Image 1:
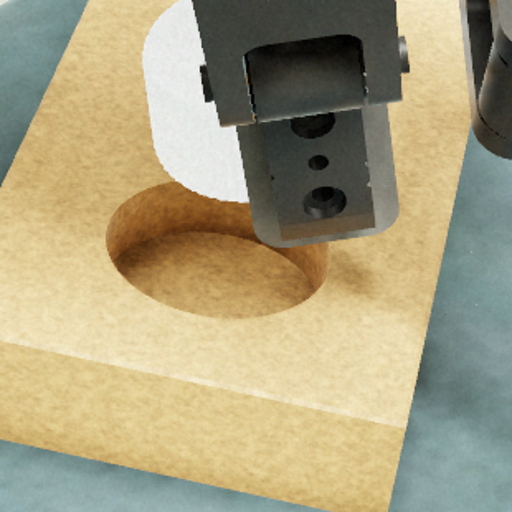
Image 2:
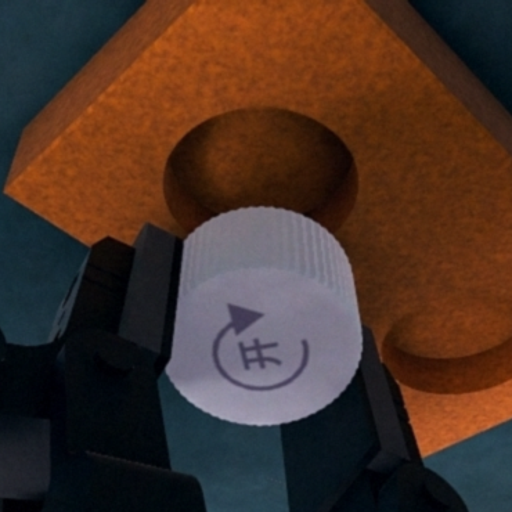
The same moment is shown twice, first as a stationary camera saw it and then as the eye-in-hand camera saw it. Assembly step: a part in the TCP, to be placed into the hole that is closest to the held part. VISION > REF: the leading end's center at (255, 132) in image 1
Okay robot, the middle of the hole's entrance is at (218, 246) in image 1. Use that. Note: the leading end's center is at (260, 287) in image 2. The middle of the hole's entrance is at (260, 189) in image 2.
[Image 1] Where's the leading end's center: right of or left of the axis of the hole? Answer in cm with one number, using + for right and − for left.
0.3
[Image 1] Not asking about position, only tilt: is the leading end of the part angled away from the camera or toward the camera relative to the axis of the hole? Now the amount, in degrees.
Away, 9°
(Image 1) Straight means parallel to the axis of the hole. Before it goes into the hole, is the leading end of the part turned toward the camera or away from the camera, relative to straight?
away
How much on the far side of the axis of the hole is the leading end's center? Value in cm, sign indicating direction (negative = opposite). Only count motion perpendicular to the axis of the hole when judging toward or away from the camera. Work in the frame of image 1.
0.3
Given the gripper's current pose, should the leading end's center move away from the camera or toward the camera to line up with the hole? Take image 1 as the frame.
Toward
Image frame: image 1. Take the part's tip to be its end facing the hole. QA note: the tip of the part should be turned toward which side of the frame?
Left
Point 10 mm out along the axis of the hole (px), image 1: (226, 196)
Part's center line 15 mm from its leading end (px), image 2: (260, 339)
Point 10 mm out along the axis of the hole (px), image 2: (260, 226)
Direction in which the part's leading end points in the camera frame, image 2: [0.02, -0.55, 0.83]
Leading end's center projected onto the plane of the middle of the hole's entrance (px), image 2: (260, 206)
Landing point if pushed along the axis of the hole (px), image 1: (239, 239)
